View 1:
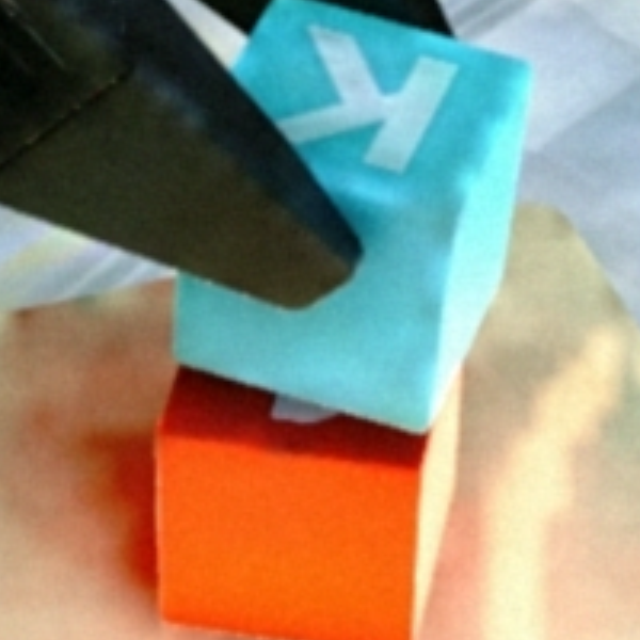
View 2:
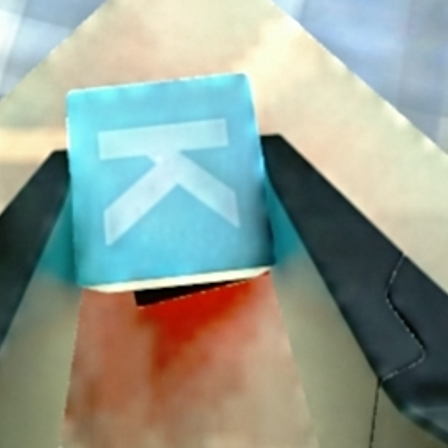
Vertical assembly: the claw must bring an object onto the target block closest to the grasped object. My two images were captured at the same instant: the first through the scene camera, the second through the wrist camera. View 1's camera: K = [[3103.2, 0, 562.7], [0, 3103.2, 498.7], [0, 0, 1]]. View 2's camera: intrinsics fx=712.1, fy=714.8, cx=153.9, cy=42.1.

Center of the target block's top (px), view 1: [314, 362]
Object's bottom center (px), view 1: [340, 318]
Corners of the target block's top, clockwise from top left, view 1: [211, 258], [467, 295], [423, 472], [151, 432]
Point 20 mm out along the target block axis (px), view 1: [317, 221]
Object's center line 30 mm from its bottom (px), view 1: [363, 102]
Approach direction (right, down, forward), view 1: [-0.07, 0.71, 0.70]
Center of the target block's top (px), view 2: [193, 211]
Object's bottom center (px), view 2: [172, 202]
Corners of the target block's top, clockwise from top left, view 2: [101, 156], [246, 119], [290, 270], [136, 310]
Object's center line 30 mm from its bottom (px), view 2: [166, 174]
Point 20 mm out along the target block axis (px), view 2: [194, 203]
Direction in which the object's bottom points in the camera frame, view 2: [0.05, 0.35, 0.93]
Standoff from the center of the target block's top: 0.40 cm
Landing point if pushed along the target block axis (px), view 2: [173, 204]
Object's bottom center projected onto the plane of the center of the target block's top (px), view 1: [339, 345]
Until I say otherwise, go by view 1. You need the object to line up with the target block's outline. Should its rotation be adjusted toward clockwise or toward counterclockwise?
It should be adjusted toward counterclockwise.
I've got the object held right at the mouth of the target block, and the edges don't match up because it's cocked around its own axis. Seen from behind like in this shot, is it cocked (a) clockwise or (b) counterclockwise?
a
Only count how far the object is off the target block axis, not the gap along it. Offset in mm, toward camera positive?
-3.0 mm
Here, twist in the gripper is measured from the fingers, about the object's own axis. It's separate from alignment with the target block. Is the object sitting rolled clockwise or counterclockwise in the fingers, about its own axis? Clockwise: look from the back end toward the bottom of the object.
Counterclockwise
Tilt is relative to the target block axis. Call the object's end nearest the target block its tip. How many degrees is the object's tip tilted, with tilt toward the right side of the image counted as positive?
-3°
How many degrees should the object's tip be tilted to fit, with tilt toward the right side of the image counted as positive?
3°
